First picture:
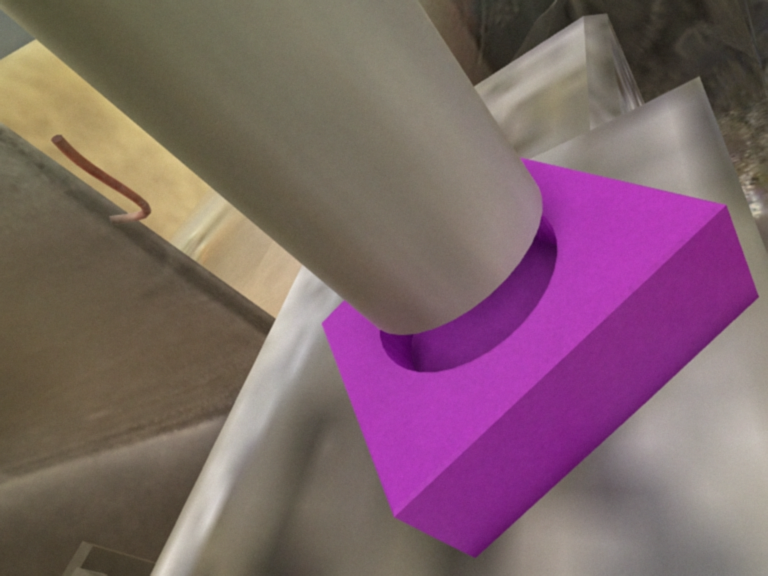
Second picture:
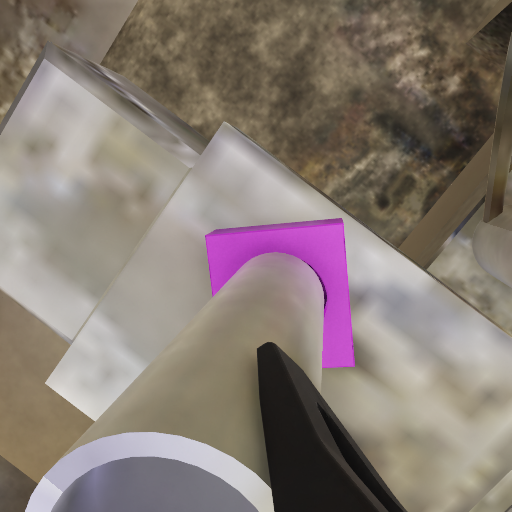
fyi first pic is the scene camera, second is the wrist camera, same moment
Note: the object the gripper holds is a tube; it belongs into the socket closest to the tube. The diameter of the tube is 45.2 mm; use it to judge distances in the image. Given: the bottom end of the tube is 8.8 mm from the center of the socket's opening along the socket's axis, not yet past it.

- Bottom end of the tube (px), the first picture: (442,246)
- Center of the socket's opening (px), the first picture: (456,281)
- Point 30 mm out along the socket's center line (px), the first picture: (370,188)
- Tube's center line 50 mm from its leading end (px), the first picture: (264,46)
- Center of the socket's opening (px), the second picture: (279,300)
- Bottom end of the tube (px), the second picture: (276,299)
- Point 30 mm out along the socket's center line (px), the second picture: (273,318)
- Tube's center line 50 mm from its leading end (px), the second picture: (262,332)
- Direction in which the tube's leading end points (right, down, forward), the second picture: [0.14, -0.16, 0.98]
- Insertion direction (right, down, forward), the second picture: [0.14, -0.17, 0.98]
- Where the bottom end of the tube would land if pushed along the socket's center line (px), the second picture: (277,294)
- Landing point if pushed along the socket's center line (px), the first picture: (464,271)
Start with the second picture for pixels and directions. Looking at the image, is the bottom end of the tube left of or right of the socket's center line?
Left
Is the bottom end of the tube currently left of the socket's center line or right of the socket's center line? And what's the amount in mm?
Left, 2 mm
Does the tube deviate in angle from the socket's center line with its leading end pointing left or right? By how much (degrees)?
Right, 1 deg
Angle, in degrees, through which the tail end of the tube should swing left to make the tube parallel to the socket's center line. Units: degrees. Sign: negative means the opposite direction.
-1
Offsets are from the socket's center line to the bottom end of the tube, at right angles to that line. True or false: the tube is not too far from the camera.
True
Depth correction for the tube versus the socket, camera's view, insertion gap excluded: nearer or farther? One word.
farther
